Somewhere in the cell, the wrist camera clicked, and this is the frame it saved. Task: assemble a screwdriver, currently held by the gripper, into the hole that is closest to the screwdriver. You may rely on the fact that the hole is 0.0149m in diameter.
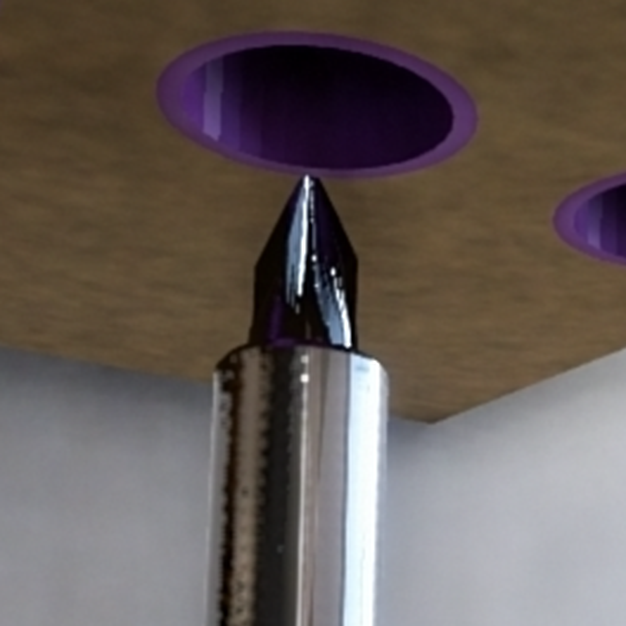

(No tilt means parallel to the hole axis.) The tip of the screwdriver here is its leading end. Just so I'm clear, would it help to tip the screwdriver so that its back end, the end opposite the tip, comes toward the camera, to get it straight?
No

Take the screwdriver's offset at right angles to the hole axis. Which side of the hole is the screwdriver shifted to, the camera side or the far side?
The far side, 2.4 mm.

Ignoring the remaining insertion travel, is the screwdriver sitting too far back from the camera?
Yes.

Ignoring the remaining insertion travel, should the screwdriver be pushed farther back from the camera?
No.
